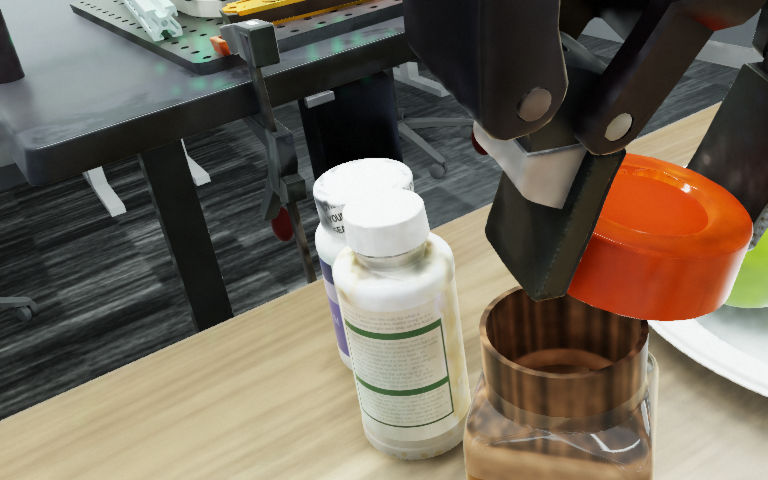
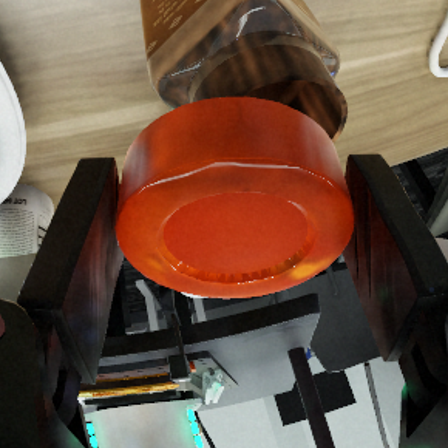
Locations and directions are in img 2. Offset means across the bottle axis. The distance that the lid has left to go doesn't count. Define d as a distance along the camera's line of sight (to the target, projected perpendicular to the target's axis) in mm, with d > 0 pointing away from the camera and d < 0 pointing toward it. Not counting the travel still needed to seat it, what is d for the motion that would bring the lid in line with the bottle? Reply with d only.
7.8
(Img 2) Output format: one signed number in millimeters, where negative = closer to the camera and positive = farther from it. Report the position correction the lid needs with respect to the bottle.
7.8
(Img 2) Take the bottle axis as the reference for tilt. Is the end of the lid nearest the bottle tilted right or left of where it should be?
right
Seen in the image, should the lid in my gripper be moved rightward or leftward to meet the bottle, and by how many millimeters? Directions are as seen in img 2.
Rightward, 12.7 mm
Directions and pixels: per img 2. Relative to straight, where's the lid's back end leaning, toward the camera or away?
It's leaning toward the camera.
